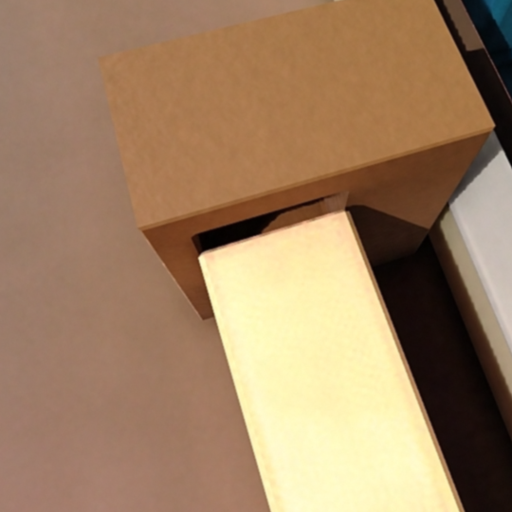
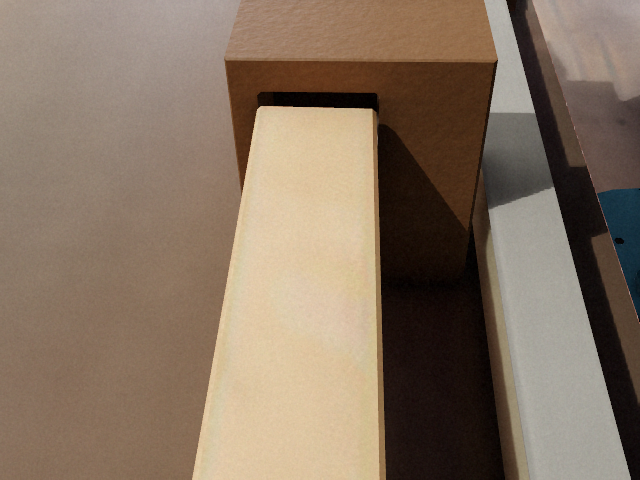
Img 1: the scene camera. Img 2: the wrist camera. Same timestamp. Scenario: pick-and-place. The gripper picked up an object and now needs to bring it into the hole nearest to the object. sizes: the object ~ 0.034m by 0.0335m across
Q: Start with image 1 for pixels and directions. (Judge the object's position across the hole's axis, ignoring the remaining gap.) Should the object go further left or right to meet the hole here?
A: right
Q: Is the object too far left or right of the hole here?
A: left
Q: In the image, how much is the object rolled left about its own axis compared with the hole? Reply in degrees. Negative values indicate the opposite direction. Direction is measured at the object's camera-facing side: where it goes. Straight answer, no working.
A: -1
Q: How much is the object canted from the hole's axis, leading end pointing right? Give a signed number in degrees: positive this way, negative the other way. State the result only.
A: -1
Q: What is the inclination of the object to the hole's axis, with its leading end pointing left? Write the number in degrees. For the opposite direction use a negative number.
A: 1
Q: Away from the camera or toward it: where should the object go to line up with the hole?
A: Toward it
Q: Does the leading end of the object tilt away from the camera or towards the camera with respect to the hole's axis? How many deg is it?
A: towards, 1°
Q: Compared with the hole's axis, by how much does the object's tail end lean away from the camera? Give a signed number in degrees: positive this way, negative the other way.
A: 1
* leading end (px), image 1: x=274, y=251
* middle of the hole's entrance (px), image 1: x=273, y=238
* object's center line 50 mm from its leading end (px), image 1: x=346, y=470
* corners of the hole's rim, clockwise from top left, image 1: x=189, y=235, x=349, y=189, x=337, y=240, x=210, y=279
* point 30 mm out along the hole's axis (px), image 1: x=313, y=363
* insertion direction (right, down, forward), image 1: [-0.32, -0.88, 0.35]
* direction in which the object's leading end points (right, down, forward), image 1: [-0.33, -0.88, 0.33]
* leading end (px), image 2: x=316, y=154
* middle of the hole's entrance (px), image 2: x=319, y=143
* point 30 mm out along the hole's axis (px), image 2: x=313, y=209
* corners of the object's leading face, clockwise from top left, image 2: x=257, y=104, x=376, y=107, x=370, y=198, x=263, y=195
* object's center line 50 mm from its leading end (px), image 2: x=308, y=278
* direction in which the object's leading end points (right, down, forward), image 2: [0.04, -0.70, 0.71]
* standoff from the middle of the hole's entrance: 2.6 mm
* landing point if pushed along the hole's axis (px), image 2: x=317, y=148
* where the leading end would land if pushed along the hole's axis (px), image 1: x=271, y=242
